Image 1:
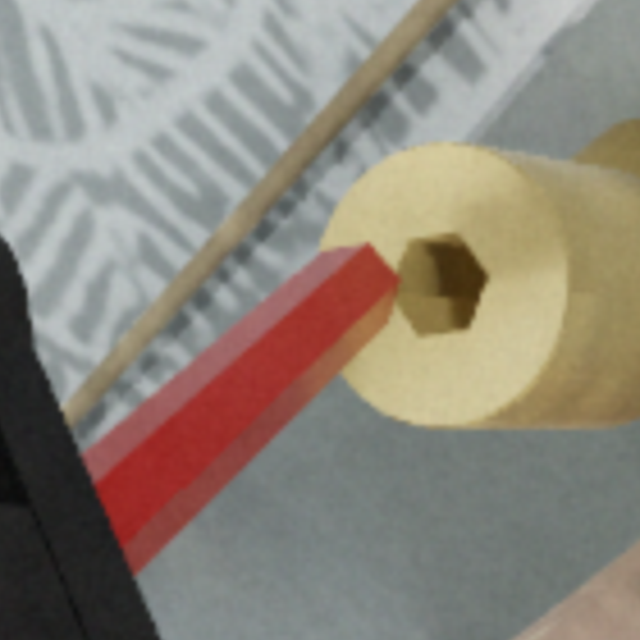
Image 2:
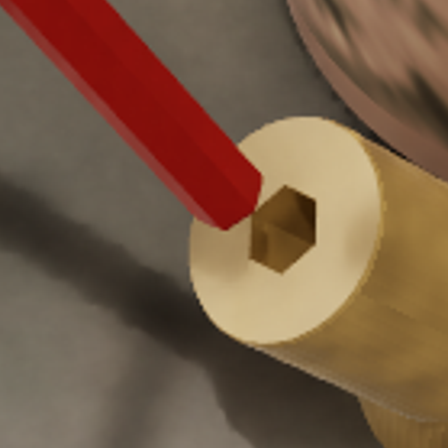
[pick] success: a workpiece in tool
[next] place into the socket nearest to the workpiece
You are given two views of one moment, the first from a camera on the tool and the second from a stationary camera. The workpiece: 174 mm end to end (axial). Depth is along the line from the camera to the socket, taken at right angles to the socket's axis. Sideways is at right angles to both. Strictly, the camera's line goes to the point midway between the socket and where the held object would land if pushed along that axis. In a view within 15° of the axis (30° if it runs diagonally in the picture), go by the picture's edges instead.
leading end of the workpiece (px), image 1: (357, 284)
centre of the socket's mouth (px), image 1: (438, 284)
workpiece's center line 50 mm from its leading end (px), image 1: (154, 471)
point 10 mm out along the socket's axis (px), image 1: (378, 279)
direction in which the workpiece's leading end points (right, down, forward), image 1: [0.19, -0.25, 0.95]
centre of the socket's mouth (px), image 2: (282, 229)
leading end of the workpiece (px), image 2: (234, 203)
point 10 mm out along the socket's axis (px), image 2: (220, 198)
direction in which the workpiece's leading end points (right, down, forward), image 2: [0.49, 0.53, 0.70]
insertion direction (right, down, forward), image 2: [0.52, 0.20, 0.83]
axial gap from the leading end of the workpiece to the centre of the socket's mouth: 10.0 mm
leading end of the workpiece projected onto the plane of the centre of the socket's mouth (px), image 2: (297, 234)
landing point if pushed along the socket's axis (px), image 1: (418, 290)
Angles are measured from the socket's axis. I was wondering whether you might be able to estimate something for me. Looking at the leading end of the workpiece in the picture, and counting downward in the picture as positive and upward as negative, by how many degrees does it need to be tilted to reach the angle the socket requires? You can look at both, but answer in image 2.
-17°
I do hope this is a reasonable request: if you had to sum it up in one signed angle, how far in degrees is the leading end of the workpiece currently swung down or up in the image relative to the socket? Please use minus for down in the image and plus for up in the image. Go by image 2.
-17°
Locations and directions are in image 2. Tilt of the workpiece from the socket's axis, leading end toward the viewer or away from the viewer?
toward
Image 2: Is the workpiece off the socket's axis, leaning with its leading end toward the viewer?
yes
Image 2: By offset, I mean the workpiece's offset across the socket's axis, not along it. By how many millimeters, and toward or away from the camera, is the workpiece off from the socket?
1.8 mm toward the camera.
